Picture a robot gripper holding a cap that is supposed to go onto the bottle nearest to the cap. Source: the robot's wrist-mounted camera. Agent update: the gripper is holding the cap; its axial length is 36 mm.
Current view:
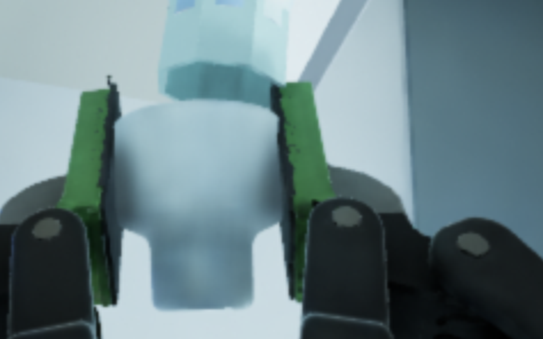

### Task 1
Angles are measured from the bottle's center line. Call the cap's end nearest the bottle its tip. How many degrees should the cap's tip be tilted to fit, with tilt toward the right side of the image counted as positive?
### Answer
9°
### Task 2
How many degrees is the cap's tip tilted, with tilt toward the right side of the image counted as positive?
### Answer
-9°
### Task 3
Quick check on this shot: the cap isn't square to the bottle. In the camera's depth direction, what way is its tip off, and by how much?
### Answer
Toward the camera, 8°
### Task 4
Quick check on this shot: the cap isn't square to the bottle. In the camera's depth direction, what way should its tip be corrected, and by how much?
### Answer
Away from the camera, 8°
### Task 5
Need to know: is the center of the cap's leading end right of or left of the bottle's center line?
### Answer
left
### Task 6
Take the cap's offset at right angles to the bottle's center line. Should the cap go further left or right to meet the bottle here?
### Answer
right
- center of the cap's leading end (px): (197, 121)
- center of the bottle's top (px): (219, 89)
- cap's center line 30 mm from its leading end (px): (202, 275)
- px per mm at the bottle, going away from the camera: 2.0
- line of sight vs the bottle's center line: 64 degrees
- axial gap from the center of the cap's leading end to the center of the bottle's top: 9.3 mm
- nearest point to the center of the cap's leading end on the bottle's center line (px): (215, 129)
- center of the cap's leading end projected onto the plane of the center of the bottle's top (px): (202, 81)
